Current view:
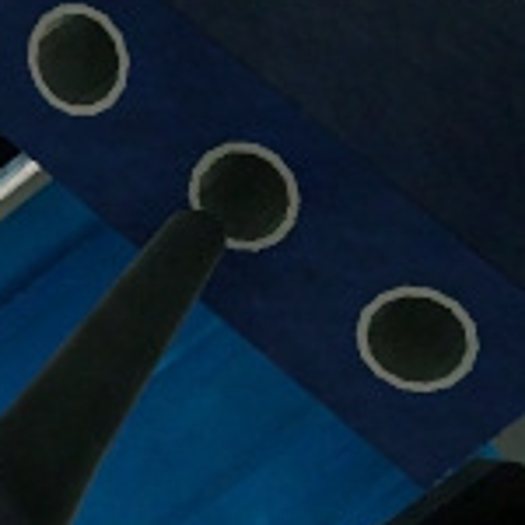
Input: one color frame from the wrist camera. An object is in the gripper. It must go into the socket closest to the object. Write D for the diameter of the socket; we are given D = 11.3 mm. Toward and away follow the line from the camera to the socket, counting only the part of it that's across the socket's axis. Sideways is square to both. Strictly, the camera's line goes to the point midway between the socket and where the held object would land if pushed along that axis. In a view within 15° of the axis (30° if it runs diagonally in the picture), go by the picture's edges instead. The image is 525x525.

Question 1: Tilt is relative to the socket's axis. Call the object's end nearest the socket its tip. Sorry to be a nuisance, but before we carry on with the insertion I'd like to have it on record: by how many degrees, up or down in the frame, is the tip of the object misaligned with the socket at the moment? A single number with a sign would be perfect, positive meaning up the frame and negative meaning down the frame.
+7°
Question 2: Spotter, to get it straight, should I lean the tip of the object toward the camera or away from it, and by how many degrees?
Toward the camera, 3°
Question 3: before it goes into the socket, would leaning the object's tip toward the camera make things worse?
no
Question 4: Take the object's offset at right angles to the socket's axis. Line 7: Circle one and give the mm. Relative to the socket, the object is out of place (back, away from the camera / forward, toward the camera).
Back, away from the camera, 2.8 mm
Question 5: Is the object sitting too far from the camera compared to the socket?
Yes
